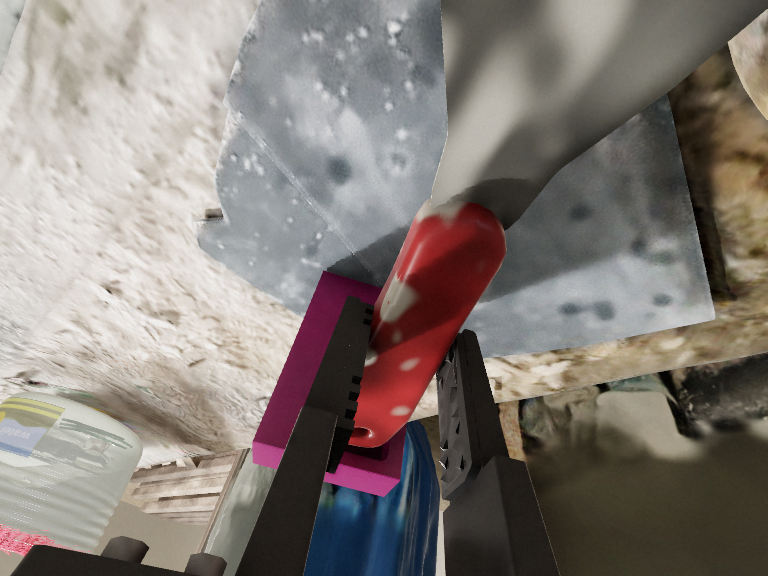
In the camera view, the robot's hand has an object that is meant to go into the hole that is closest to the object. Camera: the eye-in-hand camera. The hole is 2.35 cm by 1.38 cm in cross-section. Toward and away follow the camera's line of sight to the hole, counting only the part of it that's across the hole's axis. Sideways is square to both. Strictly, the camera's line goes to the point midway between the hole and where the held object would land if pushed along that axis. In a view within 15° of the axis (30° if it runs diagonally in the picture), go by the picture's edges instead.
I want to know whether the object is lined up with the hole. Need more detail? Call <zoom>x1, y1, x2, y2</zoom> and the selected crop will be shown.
<zoom>250, 260, 480, 490</zoom>
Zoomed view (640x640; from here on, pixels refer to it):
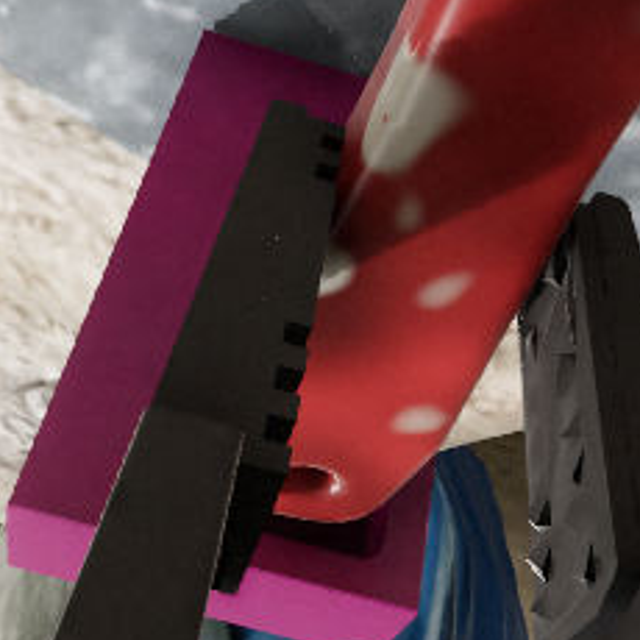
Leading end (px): (293, 474)
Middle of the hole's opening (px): (306, 490)
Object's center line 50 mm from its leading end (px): (402, 268)
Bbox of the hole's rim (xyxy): [210, 420, 395, 563]
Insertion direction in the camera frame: [-0.25, 0.66, 0.71]
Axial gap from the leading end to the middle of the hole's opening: 2.3 mm
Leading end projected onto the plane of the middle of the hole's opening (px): (289, 480)

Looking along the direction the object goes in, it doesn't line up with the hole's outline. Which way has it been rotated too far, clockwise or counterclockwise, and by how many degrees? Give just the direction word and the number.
counterclockwise 3

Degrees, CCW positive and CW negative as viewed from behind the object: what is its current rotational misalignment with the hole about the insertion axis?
3°

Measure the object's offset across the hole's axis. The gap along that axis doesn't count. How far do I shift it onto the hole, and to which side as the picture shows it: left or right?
2.6 mm to the right

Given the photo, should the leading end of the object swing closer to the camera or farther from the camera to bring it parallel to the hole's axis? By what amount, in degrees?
Farther, 3 degrees

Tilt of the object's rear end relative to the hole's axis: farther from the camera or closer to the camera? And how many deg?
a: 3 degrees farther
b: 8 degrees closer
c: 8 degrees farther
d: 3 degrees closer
a
